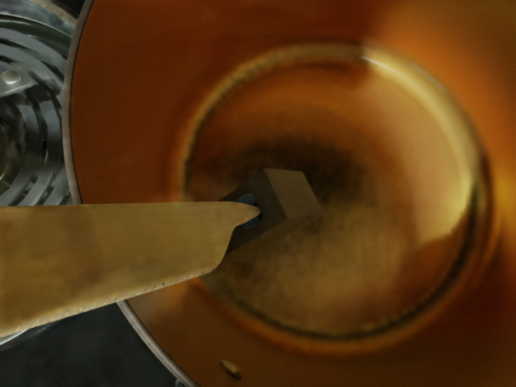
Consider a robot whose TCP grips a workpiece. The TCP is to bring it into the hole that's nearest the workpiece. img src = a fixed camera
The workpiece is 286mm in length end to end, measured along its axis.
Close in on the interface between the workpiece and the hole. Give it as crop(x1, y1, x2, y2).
crop(190, 130, 310, 250)
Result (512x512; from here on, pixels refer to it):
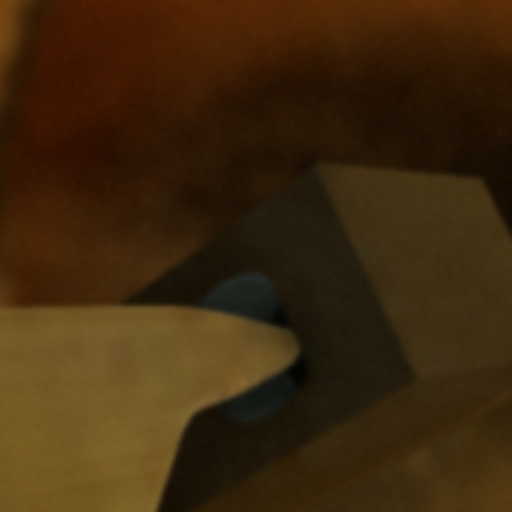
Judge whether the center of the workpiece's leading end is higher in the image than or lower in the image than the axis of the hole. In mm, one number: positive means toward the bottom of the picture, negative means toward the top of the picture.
0.8
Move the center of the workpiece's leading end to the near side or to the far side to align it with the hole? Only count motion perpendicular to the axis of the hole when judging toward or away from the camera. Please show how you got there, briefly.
Leading end at x=279, y=352, hole at x=245, y=347
Gap along the axis ≈ 1.4 mm
Pushed straight in, it lands at x=287, y=351
Its miss has a component of 41.0 px to the near side
Scale that way ≈ 8.24 px/mm
Offset = 41.0 / 8.24 = 5.0 mm
So: far side
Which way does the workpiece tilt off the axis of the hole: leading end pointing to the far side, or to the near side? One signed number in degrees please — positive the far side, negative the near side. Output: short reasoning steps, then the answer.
Leading end at x=279, y=352
30 mm back along its center line: x=95, y=371
If it were straight, that would be at x=66, y=372
The difference has a component of 28.1 px to the near side
At about 9.34 px/mm, that's 28.1 / 9.34 = 3.0 mm
Its back end leans asin(3.0 / 30) = 6° that way, so its leading end points to the far side
So: 6
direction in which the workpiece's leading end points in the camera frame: [0.48, 0.00, 0.88]
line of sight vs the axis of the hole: 36°
